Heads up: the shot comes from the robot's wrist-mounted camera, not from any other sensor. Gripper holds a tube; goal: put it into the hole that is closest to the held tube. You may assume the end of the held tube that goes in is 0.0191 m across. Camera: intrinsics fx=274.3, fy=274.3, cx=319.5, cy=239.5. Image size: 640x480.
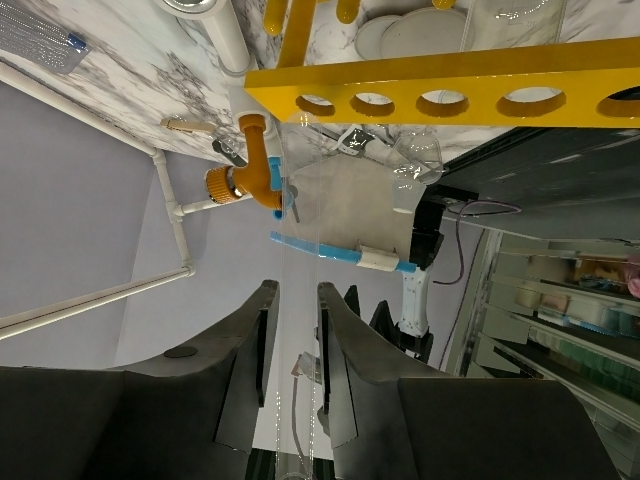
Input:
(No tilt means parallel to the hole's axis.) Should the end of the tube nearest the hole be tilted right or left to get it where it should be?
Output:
right

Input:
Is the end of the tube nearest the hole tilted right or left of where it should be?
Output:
left

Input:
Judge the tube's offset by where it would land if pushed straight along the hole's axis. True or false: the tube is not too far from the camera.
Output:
True

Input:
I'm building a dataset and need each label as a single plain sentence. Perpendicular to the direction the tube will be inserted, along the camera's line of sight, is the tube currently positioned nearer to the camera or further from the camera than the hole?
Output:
It is positioned nearer to the camera.

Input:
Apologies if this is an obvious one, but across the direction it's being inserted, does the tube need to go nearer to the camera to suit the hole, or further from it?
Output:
further

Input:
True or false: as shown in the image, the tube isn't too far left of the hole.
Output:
False

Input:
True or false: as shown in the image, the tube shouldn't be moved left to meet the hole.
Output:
True
